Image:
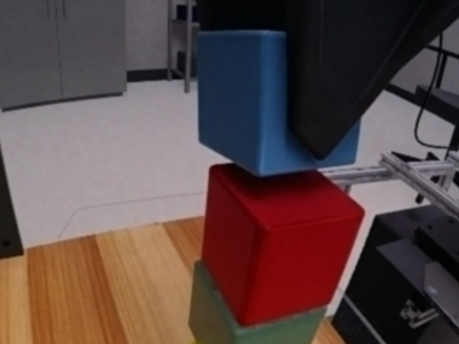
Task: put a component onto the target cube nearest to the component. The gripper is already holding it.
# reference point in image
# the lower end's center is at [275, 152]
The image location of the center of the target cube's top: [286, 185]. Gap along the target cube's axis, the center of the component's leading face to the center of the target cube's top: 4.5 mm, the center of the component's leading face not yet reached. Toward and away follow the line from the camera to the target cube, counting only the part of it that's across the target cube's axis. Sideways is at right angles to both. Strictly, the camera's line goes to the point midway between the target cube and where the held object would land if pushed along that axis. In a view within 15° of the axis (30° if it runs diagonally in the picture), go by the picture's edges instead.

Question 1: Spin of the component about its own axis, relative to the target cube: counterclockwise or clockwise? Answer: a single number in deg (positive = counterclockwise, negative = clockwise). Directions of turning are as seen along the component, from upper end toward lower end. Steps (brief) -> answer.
Across its lower end, its midline runs from [223, 158] to [318, 148]
Matched to the target cube, that would run from [221, 157] to [320, 149]
So it's rolled about 4° counterclockwise
=> +4
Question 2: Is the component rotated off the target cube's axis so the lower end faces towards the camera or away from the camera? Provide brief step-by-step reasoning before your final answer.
If it were straight, the component would be seen about 68° from end-on
It's seen about 74° from end-on
Its upper end leans 74 - 68 = 6° away from the camera, so its lower end points towards the camera
=> towards
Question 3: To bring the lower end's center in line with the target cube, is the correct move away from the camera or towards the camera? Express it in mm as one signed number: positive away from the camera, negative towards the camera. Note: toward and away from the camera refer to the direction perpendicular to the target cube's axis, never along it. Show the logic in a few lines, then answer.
Lower end at [275, 152], target cube at [286, 185]
Gap along the axis ≈ 4.5 mm
Pushed straight on, it lands at [272, 168]
Its miss has a component of 13.5 px away from the camera
Scale that way ≈ 1.75 px/mm
Offset = 13.5 / 1.75 = 7.7 mm
=> -7.7
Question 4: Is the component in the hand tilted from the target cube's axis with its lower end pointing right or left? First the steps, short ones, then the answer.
Lower end at [275, 152]
20 mm back along its center line: [278, 71]
If it were straight, that would be at [286, 74]
The difference has a component of 8.0 px left
At about 4.36 px/mm, that's 8.0 / 4.36 = 1.8 mm
Its upper end leans asin(1.8 / 20) = 5° that way, so its lower end points right
=> right
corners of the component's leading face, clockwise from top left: [196, 143], [286, 135], [357, 165], [258, 179]
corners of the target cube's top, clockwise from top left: [205, 163], [301, 155], [371, 212], [263, 230]
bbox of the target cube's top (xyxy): [205, 155, 371, 230]
